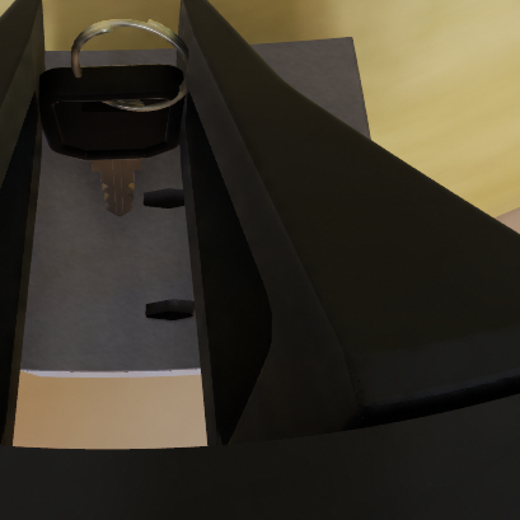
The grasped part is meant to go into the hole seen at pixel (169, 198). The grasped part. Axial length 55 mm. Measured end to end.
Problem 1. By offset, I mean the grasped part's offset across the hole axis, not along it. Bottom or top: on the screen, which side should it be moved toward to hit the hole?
top
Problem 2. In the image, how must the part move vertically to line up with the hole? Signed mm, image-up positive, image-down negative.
+5 mm
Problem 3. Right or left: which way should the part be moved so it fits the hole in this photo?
right
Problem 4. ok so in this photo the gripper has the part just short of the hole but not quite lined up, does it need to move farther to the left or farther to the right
farther to the right
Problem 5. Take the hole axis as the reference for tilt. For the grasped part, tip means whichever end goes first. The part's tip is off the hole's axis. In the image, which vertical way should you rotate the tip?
Up
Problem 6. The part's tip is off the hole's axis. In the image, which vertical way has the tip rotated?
Down
